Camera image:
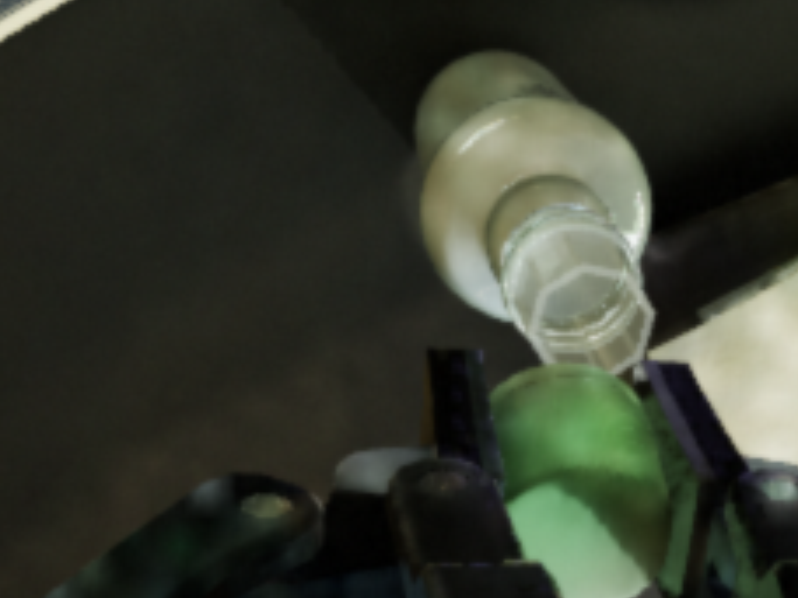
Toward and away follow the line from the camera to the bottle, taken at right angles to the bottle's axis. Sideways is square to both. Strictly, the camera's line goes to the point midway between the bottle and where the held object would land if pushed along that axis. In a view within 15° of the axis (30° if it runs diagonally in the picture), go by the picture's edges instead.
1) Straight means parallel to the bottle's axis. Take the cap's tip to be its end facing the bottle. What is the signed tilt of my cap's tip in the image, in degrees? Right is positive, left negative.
5.2°
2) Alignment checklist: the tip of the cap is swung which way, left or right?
right
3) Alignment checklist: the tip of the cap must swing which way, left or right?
left
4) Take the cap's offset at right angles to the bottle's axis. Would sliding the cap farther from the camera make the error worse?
Yes
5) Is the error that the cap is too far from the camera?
Yes
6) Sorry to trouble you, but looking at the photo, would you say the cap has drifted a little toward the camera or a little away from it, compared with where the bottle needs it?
away
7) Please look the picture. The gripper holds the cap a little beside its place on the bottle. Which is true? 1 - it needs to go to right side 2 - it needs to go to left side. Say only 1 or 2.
1
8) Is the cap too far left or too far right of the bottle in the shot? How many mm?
Left, 10.7 mm
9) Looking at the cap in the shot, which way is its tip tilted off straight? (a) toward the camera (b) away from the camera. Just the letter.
a
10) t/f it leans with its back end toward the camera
false
